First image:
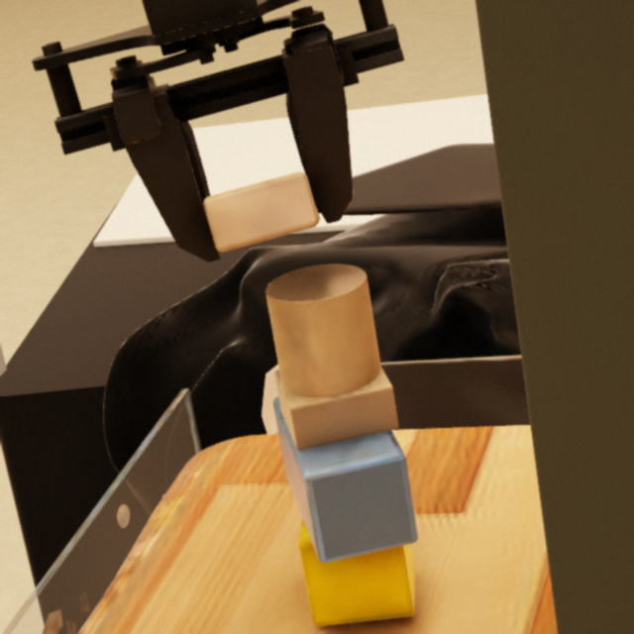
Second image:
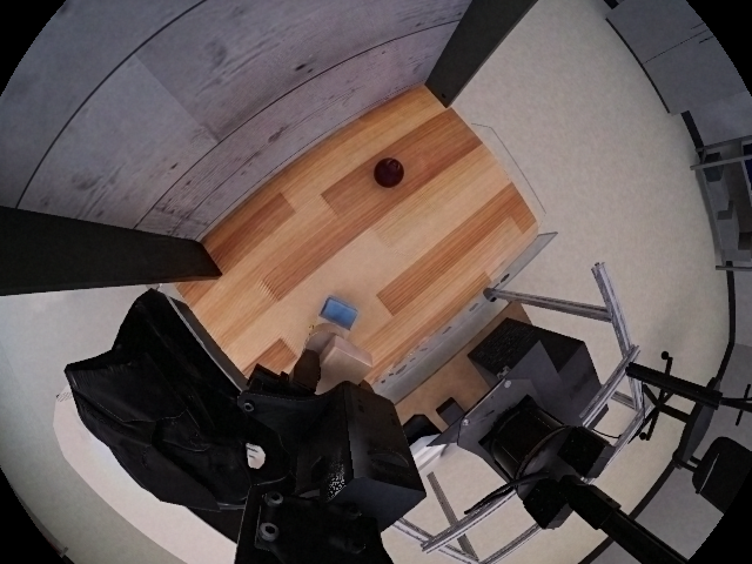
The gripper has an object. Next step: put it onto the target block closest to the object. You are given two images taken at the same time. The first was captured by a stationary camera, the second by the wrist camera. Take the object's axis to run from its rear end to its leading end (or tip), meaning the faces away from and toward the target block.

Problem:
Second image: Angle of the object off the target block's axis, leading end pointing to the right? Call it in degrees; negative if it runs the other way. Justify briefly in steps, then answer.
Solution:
Leading end at [330, 373]
10 mm back along its center line: [329, 383]
If it were straight, that would be at [330, 379]
The difference has a component of 0.8 px to the left
At about 1.51 px/mm, that's 0.8 / 1.51 = 0.5 mm
Its rear end leans asin(0.5 / 10) = 3° that way, so its leading end points to the right
Answer: 3
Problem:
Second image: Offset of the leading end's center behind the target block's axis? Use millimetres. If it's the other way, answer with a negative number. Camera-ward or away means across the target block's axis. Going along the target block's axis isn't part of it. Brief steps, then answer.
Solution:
The second image: leading end at [330, 373], target block at [325, 350]
The first image: leading end at [272, 237], target block at [315, 281]
Let g be the gap along the axis, d the offset away from the second image's camera, and s the offset to the right in the second image
s ≈ 4.6 mm
In the second image it looks 16.1 mm out along the axis: 0.29 g + 0.96 d - 0.04 s = 16.1
In the first image it looks 14.7 mm out along the axis: 0.94 g + 0.3 d - 0.16 s = 14.7
Solving: g = 12.2 mm, d = 13.3 mm
Answer: 13.3
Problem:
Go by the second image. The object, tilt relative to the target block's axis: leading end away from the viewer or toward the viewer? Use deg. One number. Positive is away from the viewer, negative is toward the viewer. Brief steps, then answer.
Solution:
If it were straight, the object would be seen about 22° from end-on
It's seen about 40° from end-on
Its rear end leans 40 - 22 = 18° away from the viewer, so its leading end points toward the viewer
Answer: -18
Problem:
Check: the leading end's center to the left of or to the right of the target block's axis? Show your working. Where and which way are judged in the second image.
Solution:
Leading end at [330, 373], target block at [325, 350]
Gap along the axis ≈ 12.1 mm
Pushed straight on, it lands at [330, 367]
Its miss has a component of 6.3 px to the right
Scale that way ≈ 1.37 px/mm
Offset = 6.3 / 1.37 = 4.6 mm
Answer: Right
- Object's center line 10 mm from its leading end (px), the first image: [262, 203]
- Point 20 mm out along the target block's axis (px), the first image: [304, 215]
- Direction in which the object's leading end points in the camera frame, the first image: [0.27, 0.96, 0.06]
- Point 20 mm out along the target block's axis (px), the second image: [324, 359]
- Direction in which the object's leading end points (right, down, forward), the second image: [-0.05, -0.36, 0.93]
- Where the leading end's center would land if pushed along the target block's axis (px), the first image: [278, 276]
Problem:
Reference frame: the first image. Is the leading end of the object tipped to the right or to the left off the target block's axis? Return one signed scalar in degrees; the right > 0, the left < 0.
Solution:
6
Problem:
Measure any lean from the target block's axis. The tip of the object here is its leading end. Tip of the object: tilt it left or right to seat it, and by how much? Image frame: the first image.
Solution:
Left by 6°
